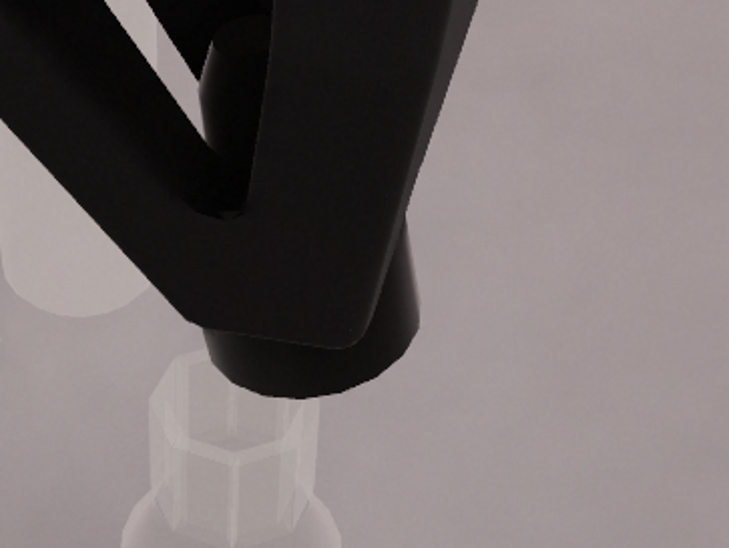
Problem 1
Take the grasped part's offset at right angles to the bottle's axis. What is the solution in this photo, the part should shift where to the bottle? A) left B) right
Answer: A

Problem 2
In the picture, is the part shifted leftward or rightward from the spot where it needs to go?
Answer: It's shifted rightward.

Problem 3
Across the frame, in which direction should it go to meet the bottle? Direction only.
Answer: left

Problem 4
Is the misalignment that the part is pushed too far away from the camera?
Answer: Yes

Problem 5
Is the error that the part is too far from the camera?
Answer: Yes

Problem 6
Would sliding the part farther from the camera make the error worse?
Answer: Yes

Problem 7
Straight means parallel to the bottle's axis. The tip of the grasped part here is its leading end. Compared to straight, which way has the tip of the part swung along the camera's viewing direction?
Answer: Toward the camera

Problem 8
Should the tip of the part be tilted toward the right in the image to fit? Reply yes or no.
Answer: no
